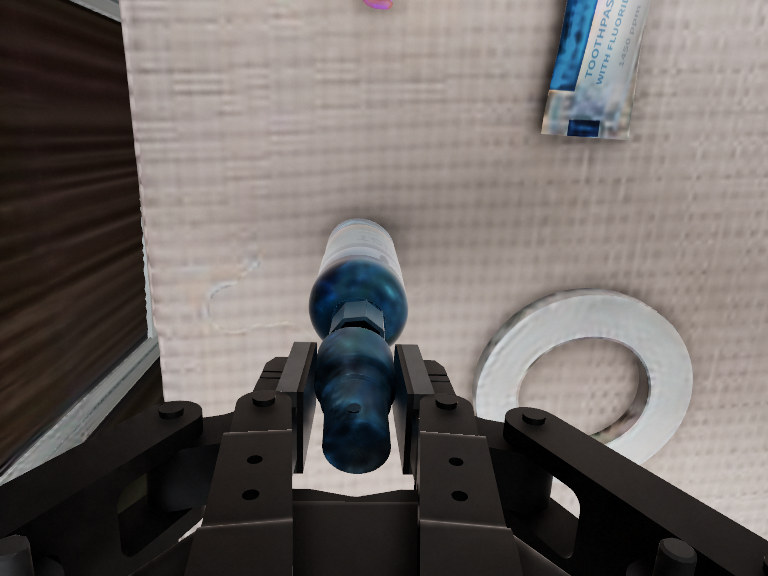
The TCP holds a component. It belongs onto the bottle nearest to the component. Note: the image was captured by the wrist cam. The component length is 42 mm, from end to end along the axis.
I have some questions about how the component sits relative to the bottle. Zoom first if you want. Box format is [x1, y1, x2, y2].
[280, 270, 460, 450]
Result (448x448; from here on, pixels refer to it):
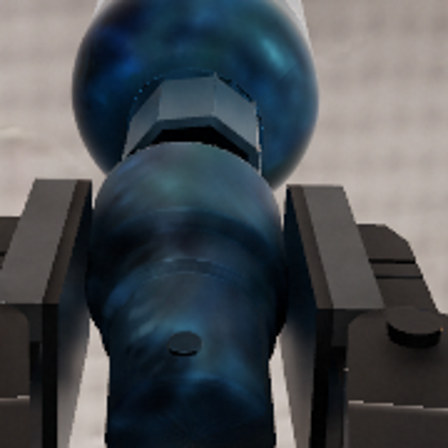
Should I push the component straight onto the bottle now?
No. Swing the component's tail end 8° toward the viewer, pivoting on its leading end. Shift the component 4.6 mm toward the viewer. Then push it straight on.
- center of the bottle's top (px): [192, 183]
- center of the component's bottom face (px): [187, 220]
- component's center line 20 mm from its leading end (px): [184, 313]
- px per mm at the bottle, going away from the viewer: 7.1
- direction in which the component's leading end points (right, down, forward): [-0.03, -0.41, 0.91]
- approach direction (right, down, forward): [-0.03, -0.29, 0.96]
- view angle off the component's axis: 32°
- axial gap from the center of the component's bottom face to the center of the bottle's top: 1.6 mm
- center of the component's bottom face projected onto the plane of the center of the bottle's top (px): [187, 215]
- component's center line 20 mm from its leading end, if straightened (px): [183, 293]
